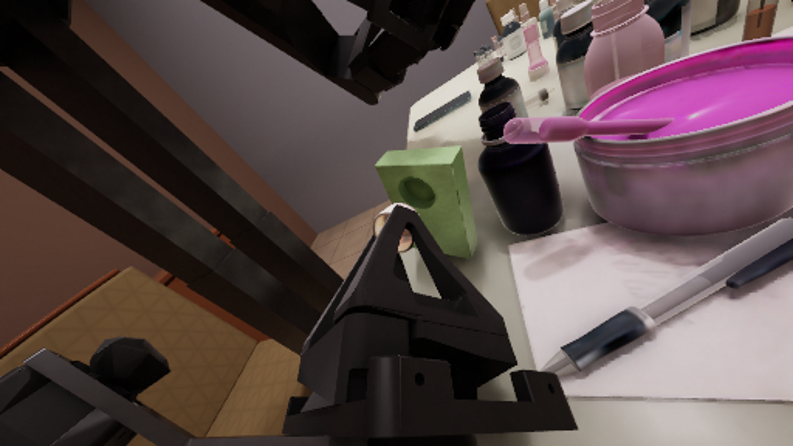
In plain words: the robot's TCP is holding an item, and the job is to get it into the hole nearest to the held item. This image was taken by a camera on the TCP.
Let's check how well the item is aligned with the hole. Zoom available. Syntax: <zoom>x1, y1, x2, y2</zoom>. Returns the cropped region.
<zoom>340, 110, 500, 270</zoom>
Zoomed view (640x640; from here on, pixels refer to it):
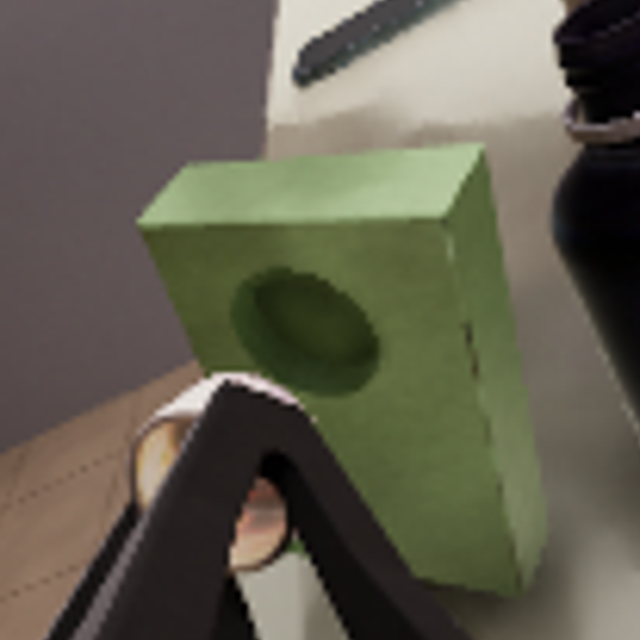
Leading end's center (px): (251, 447)
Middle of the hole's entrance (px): (303, 336)
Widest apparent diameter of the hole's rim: 162 px
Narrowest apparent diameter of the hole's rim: 110 px
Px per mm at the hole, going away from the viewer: 3.5
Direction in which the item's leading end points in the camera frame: [0.44, -0.49, 0.75]
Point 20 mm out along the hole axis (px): (258, 406)
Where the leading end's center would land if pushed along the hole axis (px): (328, 323)
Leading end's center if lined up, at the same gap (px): (225, 457)
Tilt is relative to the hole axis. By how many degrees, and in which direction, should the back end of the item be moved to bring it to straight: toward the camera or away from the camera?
16°, away from the camera
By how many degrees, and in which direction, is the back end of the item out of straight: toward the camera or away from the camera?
16°, toward the camera
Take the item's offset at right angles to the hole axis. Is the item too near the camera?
Yes
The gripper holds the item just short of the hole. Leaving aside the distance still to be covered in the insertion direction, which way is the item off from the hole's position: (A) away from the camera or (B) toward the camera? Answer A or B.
B
